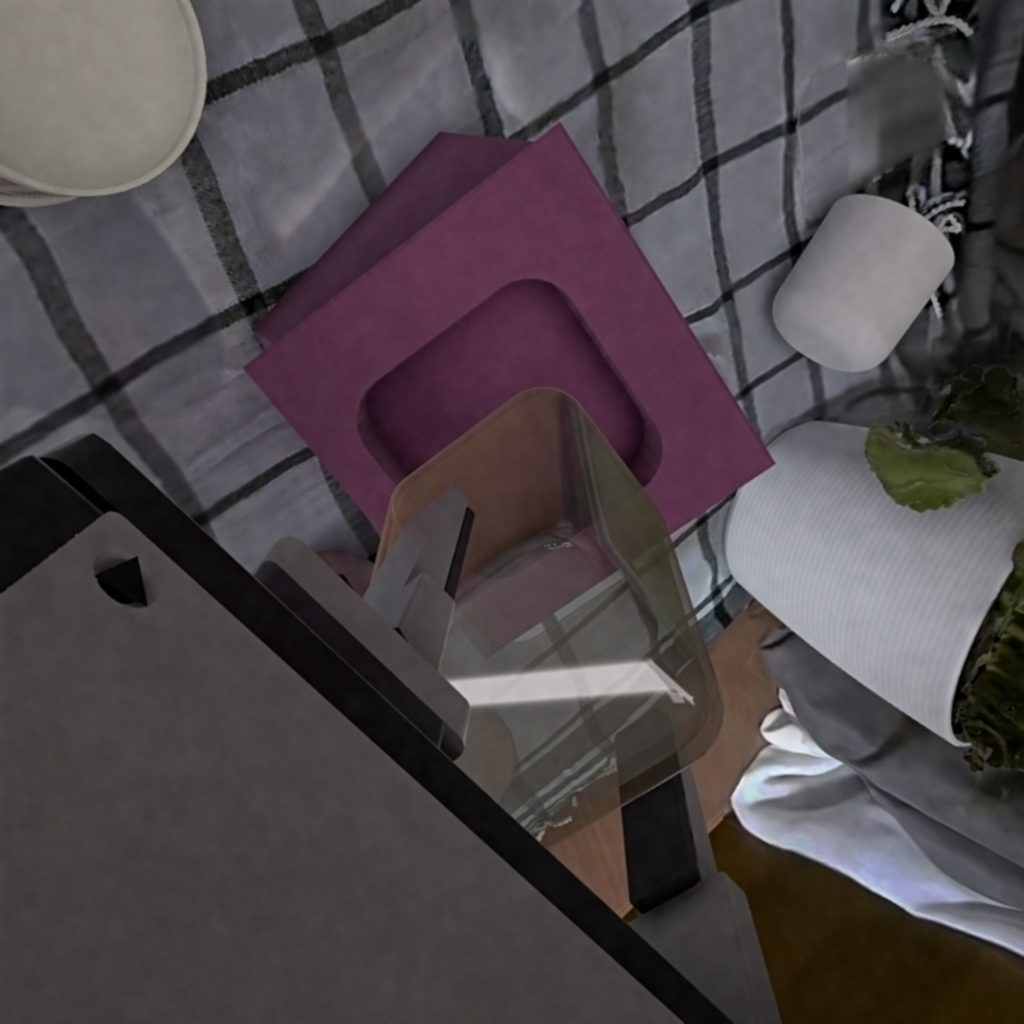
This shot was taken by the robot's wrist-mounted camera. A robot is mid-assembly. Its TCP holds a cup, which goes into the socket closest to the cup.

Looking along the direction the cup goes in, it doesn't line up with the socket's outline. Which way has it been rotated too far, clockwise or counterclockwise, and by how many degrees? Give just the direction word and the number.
counterclockwise 1.7

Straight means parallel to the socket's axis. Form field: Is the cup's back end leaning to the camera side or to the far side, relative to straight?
The back end leans 1.6° to the far side.

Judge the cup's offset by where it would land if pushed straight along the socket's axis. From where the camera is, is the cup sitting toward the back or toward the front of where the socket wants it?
back

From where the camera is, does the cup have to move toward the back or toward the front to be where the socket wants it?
front

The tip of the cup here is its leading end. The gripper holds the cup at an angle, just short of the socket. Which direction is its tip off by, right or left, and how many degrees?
Right, 3.8 degrees

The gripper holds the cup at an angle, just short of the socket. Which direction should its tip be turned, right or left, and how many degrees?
Left, 3.8 degrees
